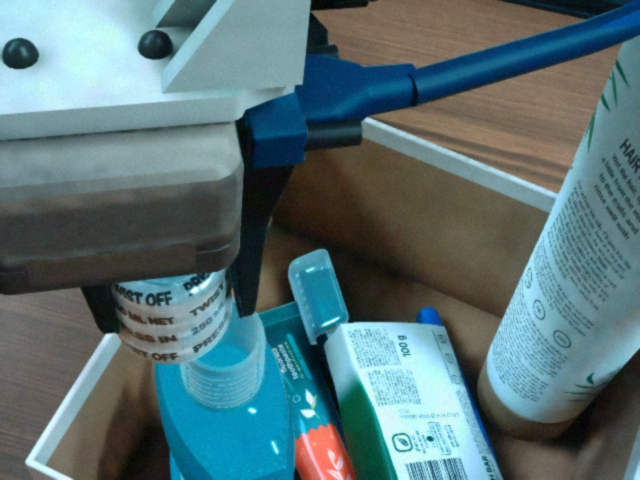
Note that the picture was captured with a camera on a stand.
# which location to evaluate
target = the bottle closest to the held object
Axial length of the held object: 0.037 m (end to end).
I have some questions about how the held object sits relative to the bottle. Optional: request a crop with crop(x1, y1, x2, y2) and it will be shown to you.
crop(20, 170, 320, 470)
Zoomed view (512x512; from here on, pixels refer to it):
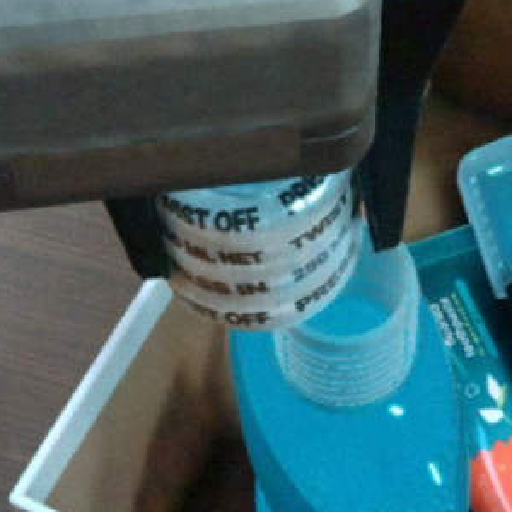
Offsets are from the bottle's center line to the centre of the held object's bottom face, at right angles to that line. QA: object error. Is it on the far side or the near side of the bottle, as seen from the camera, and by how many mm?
Far side, 5 mm
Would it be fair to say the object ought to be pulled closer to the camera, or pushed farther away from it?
pulled
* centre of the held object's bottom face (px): (261, 249)
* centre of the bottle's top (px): (344, 278)
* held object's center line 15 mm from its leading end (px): (256, 203)
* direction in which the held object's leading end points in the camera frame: [-0.08, 0.53, 0.84]
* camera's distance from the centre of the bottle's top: 28.2 cm
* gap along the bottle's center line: 3 mm
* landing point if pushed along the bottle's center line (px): (262, 257)
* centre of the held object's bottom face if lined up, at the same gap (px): (344, 270)
